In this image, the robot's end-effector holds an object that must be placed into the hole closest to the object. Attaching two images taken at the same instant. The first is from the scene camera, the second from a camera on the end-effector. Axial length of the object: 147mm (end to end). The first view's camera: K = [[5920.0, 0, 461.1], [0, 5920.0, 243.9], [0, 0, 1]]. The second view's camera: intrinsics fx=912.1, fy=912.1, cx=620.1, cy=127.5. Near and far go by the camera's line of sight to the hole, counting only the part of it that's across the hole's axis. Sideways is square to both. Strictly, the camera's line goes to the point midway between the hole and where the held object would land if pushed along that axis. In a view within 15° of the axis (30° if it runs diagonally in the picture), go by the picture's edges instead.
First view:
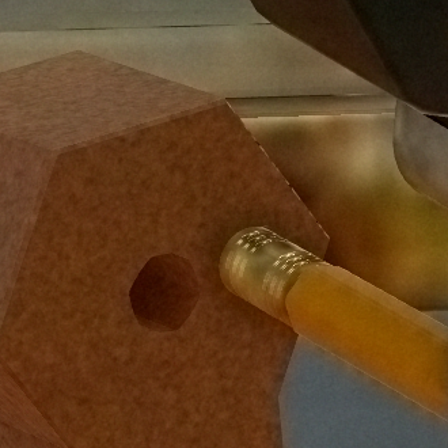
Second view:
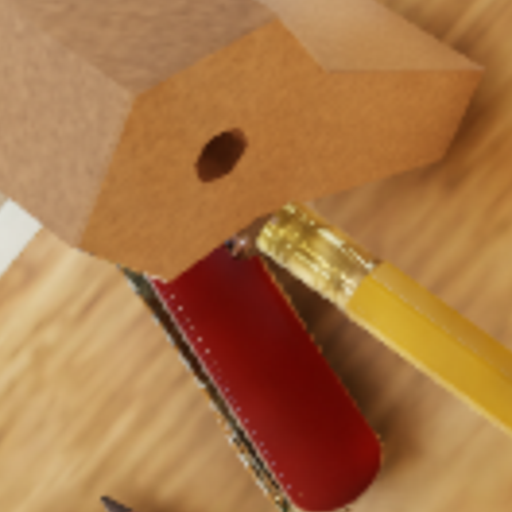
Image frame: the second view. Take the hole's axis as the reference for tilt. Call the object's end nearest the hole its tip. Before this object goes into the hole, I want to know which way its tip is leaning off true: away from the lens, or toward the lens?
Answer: Toward the lens
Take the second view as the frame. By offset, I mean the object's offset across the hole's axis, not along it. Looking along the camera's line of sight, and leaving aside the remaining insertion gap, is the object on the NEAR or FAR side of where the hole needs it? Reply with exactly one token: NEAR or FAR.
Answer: NEAR
